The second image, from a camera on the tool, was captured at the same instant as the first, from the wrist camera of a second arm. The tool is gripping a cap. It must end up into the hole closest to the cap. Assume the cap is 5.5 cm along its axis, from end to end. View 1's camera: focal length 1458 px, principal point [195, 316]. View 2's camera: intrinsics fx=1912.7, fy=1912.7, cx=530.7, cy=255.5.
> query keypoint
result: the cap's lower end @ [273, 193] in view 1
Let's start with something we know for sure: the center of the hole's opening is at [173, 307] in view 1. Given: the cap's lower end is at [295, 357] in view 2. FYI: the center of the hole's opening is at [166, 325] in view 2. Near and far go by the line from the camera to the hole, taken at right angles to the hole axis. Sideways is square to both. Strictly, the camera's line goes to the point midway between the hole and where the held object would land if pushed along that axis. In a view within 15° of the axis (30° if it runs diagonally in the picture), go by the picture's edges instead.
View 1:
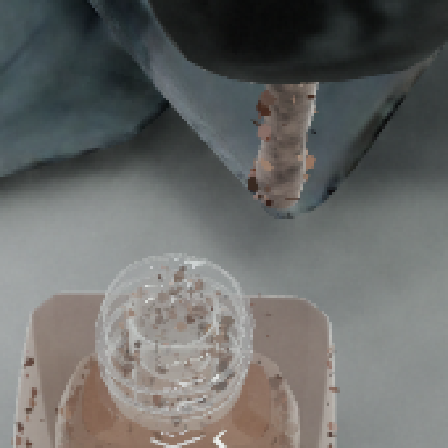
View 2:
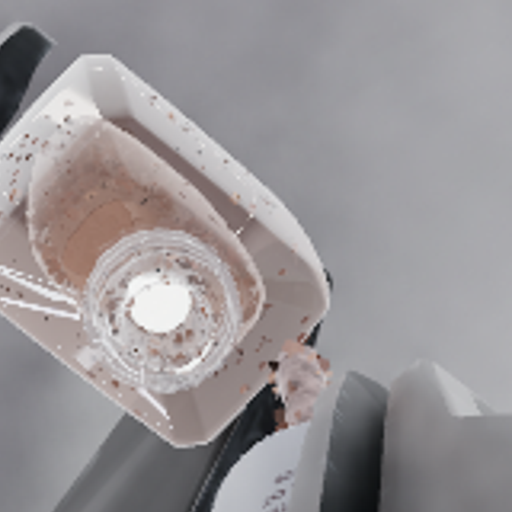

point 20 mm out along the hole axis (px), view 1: [171, 119]
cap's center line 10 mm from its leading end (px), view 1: [282, 111]
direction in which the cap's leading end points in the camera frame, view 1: [-0.01, 0.46, 0.89]
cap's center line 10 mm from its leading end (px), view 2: [306, 415]
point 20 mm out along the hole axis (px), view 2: [197, 407]
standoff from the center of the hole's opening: 7.2 mm
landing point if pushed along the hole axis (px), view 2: [279, 330]
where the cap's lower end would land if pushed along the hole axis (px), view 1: [268, 255]
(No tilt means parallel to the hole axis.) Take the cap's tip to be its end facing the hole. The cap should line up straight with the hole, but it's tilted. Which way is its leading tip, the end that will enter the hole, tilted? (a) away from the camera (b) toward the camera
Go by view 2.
b
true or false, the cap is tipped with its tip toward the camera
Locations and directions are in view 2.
true
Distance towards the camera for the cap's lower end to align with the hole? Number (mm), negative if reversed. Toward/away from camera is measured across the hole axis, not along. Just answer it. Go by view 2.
+4.2
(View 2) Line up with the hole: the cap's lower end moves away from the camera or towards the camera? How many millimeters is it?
towards, 4.2 mm
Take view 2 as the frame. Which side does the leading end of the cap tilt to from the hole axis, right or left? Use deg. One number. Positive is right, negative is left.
+7
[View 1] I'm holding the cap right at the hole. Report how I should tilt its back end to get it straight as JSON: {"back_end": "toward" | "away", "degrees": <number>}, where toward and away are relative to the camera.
{"back_end": "away", "degrees": 8}
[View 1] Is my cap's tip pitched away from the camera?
Yes.
